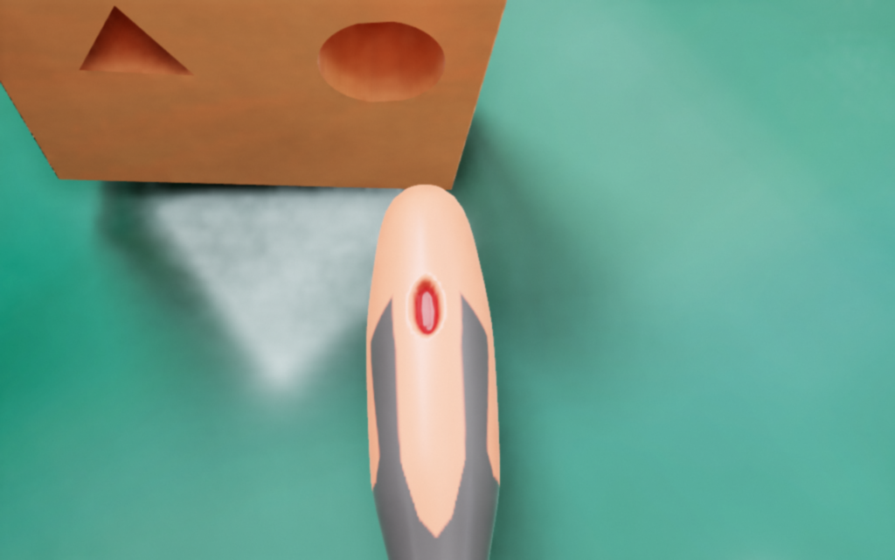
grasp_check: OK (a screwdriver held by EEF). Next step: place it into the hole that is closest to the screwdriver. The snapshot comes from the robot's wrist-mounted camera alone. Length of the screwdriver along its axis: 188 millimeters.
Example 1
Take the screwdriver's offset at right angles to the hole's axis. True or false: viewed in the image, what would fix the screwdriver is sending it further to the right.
False

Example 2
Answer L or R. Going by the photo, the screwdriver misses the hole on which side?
R

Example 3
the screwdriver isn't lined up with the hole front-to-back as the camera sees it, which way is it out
back, away from the camera

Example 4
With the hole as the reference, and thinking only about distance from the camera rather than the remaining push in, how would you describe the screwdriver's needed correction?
Closer to the camera
